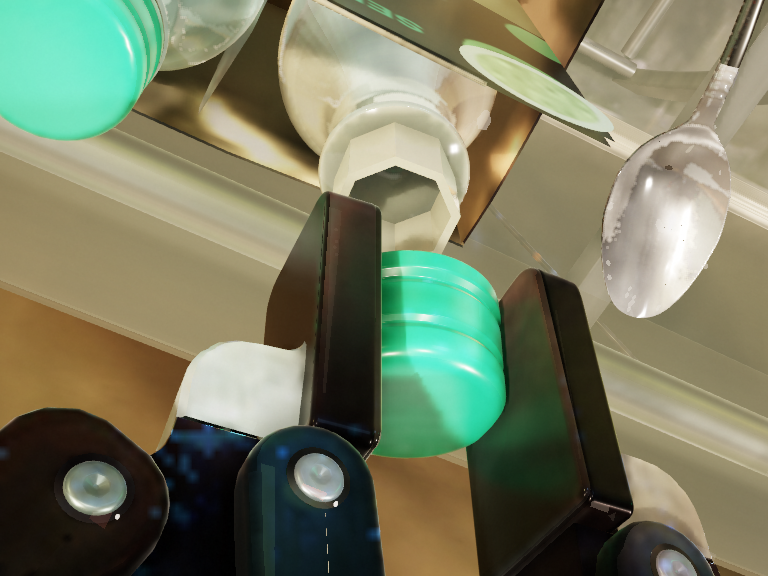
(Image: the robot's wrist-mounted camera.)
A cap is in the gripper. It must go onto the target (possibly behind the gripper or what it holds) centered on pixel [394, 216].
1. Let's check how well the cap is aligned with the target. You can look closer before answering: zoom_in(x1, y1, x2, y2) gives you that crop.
zoom_in(170, 100, 610, 540)
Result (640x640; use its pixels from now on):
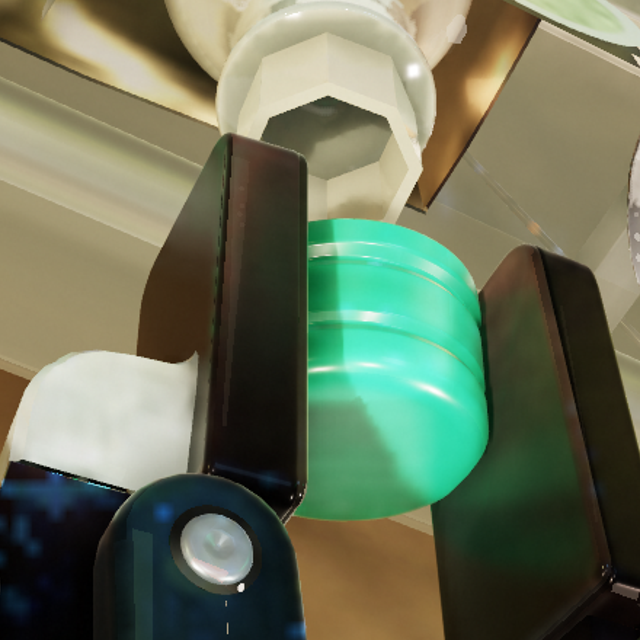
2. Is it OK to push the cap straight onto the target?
Not yet. Tilt the cap's back end 3° right and 17° closer to the camera, pivoting on its leading end. Shift the cap 1.2 mm left and 2.7 mm closer to the camera. Then push it straight on.
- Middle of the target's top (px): (327, 169)
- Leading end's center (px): (344, 303)
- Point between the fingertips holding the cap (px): (371, 269)
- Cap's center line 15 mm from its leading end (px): (342, 436)
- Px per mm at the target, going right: 9.3
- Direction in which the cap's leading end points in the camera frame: [0.03, -0.76, 0.65]
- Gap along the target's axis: 22.0 mm
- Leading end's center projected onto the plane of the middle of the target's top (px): (339, 191)
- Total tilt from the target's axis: 17°
